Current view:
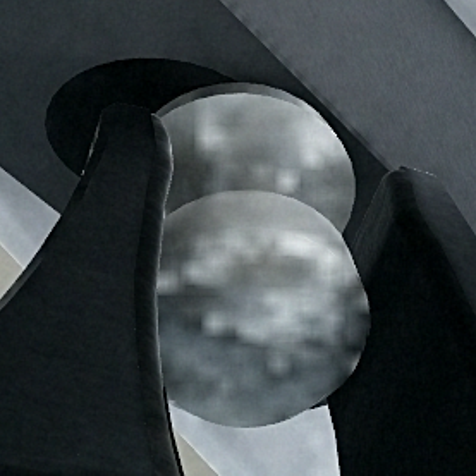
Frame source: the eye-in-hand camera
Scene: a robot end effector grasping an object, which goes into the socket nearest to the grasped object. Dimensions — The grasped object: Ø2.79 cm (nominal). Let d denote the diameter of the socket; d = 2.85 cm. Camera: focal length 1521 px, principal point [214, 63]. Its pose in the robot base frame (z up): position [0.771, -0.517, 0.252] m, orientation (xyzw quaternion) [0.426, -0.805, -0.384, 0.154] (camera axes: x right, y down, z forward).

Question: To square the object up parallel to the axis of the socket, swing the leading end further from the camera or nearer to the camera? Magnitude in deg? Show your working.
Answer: If it were straight, the object would be seen about 53° from end-on
It's seen about 35° from end-on
Its tail end leans 53 - 35 = 18° nearer to the camera, so its leading end points further from the camera
Answer: Nearer, 18°

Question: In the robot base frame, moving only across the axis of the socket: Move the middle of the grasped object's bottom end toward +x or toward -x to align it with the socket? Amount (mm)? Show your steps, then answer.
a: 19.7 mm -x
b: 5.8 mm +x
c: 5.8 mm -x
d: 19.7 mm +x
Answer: Move to the right ≈ -9.3 mm, along [-0.65, -0.76, 0.00]
Move further from the camera ≈ 0.3 mm, along [-0.76, 0.65, 0.00]
x: -9.3 × -0.65 + 0.3 × -0.76 = 5.8 mm
Answer: b

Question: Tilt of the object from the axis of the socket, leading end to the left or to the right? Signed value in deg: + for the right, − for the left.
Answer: -5

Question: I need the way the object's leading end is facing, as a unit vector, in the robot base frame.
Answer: [-0.19, 0.27, -0.94]

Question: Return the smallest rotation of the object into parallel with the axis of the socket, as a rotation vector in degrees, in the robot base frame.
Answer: [-16, -11, 0]
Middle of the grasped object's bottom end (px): [235, 175]
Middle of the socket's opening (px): [161, 135]
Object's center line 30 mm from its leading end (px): [247, 342]
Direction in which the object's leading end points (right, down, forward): [-0.03, -0.51, 0.86]
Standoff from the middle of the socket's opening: 5.0 mm
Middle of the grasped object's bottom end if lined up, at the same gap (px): [157, 168]
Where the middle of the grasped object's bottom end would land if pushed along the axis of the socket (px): [237, 142]
